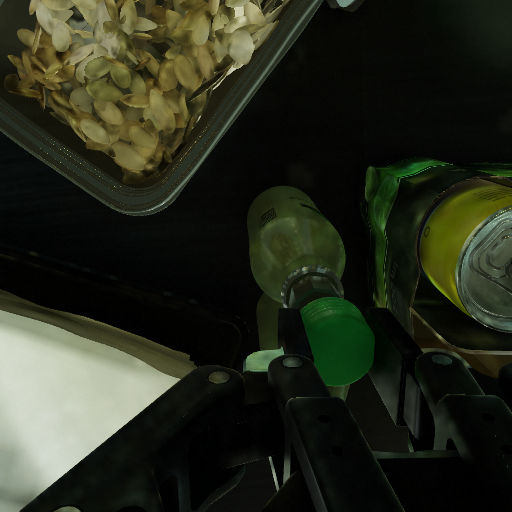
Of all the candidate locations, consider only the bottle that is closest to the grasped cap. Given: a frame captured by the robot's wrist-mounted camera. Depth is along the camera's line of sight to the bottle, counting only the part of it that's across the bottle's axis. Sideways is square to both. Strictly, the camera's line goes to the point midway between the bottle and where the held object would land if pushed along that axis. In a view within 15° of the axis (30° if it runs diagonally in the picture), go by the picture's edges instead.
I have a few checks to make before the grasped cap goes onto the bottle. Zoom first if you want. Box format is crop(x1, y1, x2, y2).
crop(250, 270, 360, 380)
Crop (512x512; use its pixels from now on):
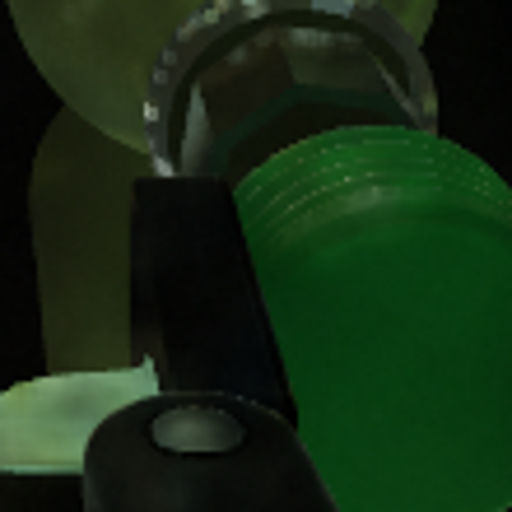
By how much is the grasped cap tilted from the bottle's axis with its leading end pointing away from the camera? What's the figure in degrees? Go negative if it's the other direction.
2
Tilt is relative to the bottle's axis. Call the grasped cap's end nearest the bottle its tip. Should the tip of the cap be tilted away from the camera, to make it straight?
No
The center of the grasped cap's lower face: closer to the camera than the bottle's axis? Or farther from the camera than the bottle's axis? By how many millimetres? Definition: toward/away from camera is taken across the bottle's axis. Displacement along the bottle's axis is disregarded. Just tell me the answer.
farther, 1.7 mm
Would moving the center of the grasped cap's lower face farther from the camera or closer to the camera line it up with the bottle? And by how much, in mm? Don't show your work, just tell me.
closer, 1.7 mm
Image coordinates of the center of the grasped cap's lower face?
x=362, y=279
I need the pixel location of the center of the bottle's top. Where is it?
x=323, y=200
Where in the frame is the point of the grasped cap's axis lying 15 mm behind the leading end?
x=401, y=363
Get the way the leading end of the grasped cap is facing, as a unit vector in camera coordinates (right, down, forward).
[-0.04, -0.24, 0.97]
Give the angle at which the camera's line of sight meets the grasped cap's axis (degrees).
25°
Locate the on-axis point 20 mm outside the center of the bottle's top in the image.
x=367, y=309
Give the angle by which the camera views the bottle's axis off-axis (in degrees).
25°
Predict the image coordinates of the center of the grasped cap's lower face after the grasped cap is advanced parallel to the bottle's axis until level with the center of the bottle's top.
x=336, y=215
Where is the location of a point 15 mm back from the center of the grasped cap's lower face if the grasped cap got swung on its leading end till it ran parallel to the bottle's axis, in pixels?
x=400, y=371
